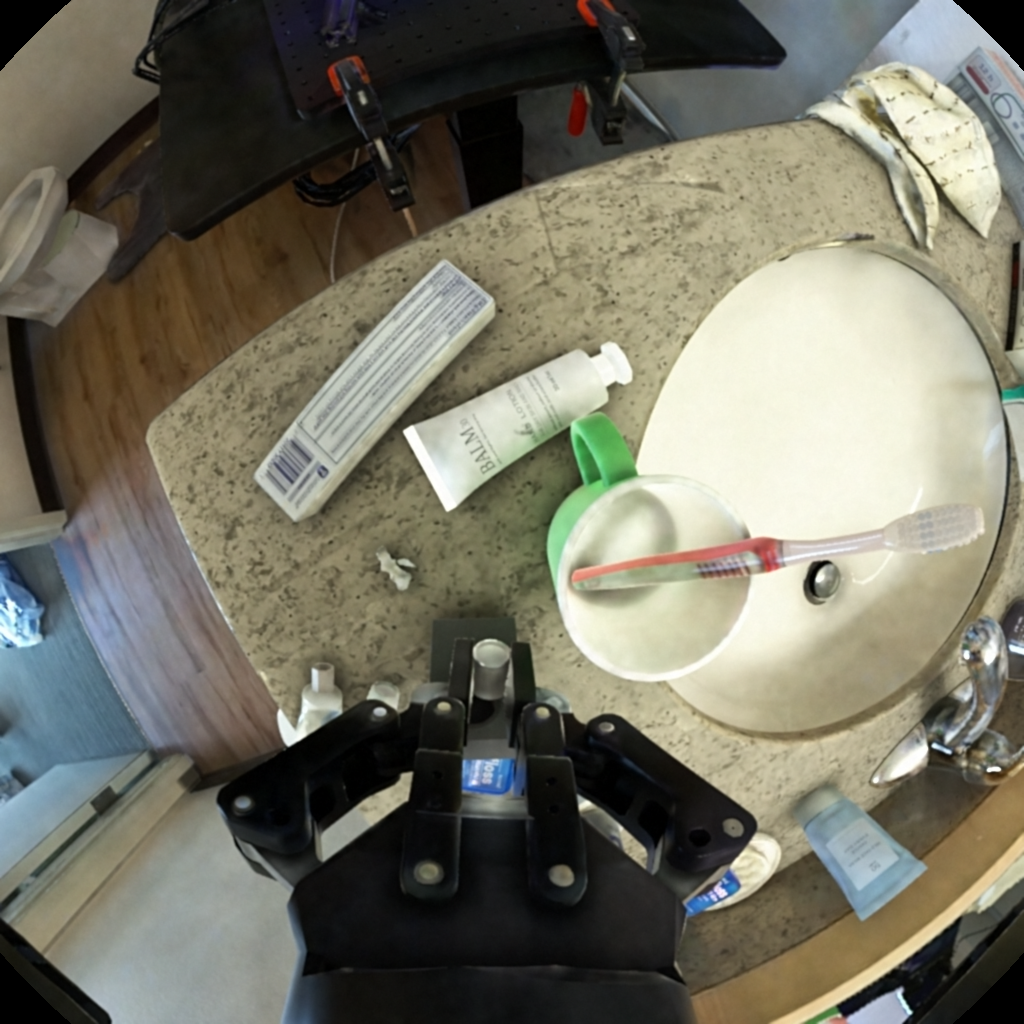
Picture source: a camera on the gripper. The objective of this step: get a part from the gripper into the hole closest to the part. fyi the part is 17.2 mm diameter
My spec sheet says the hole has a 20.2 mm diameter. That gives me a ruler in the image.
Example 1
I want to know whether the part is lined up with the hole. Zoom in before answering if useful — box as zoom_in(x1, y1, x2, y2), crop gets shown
zoom_in(410, 600, 580, 770)
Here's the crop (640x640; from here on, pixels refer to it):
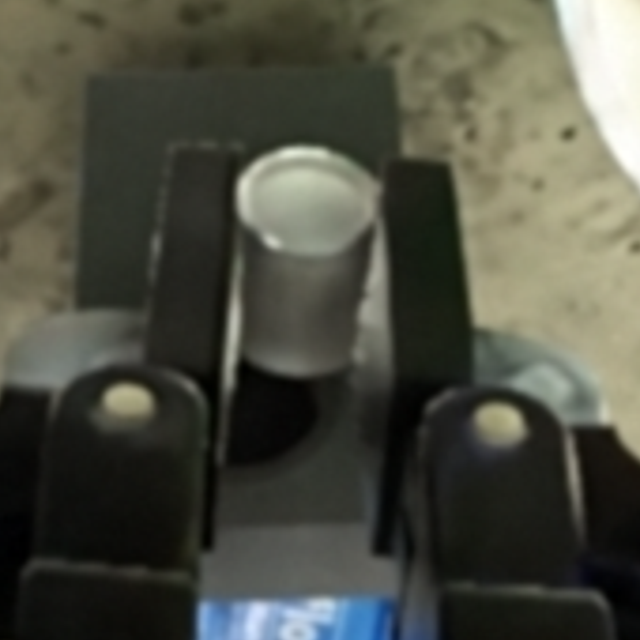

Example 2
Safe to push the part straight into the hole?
Not yet. Tilt the part's tail end 4.0° left and 8.3° to the near side, pivoting on its leading end. Shift the part 7 mm left and 1 mm to the far side. Then guide it straight in.

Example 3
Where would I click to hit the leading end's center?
[299, 314]

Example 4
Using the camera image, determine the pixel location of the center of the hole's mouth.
[233, 388]

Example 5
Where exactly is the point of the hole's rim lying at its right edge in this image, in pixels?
[324, 385]

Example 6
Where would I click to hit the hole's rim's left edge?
[142, 390]

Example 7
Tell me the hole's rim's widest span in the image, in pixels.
180

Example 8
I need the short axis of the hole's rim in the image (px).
154

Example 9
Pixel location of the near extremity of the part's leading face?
[304, 380]

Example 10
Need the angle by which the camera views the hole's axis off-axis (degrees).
28.4

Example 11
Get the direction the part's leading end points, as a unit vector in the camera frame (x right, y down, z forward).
[-0.09, 0.87, 0.49]

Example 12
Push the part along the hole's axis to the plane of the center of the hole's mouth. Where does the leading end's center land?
[300, 397]
